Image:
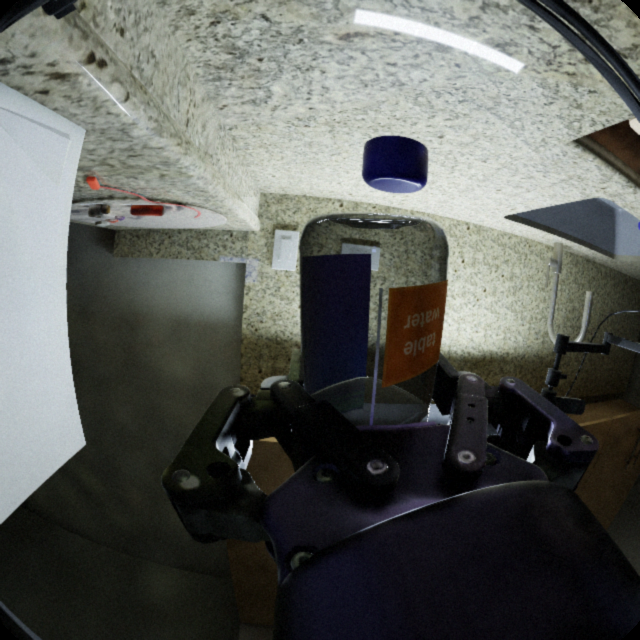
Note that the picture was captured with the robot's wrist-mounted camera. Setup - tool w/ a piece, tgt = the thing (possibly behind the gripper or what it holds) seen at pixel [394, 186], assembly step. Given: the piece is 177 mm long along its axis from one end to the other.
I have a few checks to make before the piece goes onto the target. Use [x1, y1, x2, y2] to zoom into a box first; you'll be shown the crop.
[180, 110, 510, 440]
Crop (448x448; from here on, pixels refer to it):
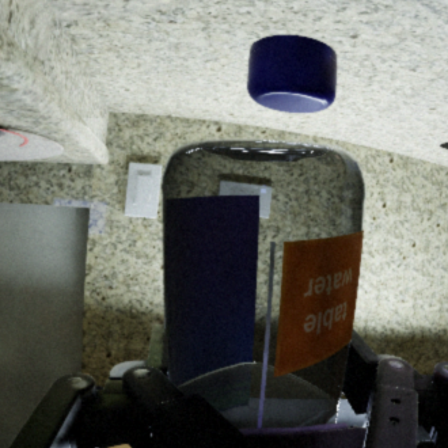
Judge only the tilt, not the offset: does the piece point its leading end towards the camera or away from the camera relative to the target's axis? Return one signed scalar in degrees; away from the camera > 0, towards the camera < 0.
-9
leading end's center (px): (265, 143)
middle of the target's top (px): (290, 104)
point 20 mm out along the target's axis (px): (286, 160)
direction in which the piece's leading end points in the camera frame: [0.00, -0.96, -0.29]
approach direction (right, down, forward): [0.10, -0.98, -0.16]
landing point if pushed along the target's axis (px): (268, 101)
